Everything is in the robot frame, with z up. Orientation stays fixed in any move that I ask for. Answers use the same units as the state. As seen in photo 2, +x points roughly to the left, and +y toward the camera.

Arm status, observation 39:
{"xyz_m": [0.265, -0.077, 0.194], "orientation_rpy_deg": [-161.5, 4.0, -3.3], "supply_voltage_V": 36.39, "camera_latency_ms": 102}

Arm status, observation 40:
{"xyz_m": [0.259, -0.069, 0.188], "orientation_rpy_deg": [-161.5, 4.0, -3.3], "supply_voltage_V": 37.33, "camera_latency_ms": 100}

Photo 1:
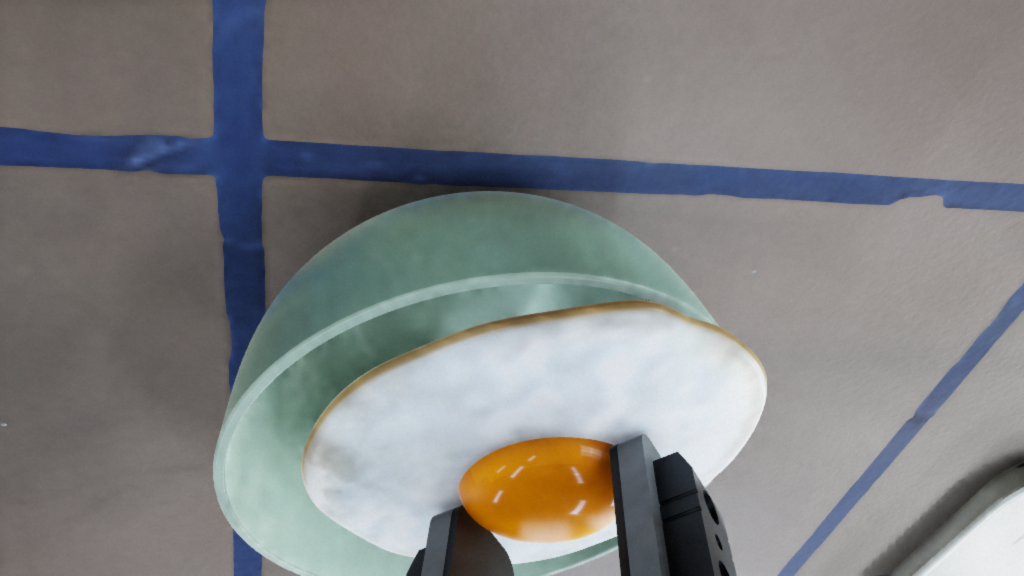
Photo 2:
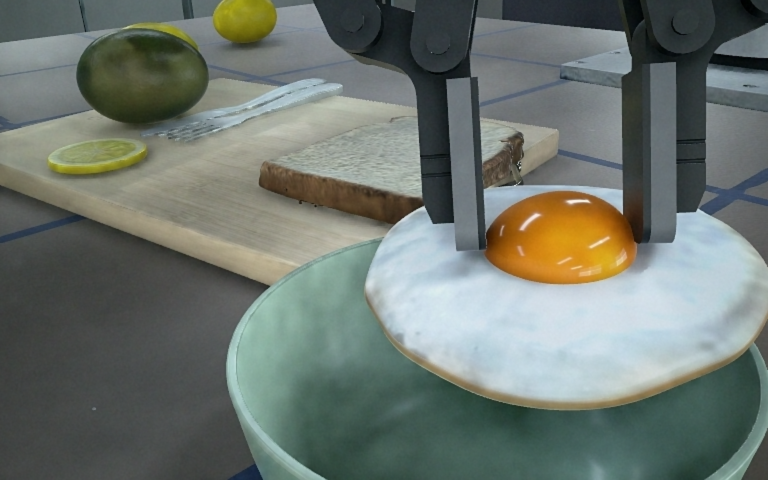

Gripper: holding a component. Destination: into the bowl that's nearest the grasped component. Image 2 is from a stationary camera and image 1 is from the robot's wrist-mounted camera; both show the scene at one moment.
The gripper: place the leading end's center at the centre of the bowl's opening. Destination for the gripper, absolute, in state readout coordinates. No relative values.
[0.277, -0.058, 0.180]

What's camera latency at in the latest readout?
100 ms

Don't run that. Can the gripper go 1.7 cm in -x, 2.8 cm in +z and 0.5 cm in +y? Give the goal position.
[0.242, -0.064, 0.216]
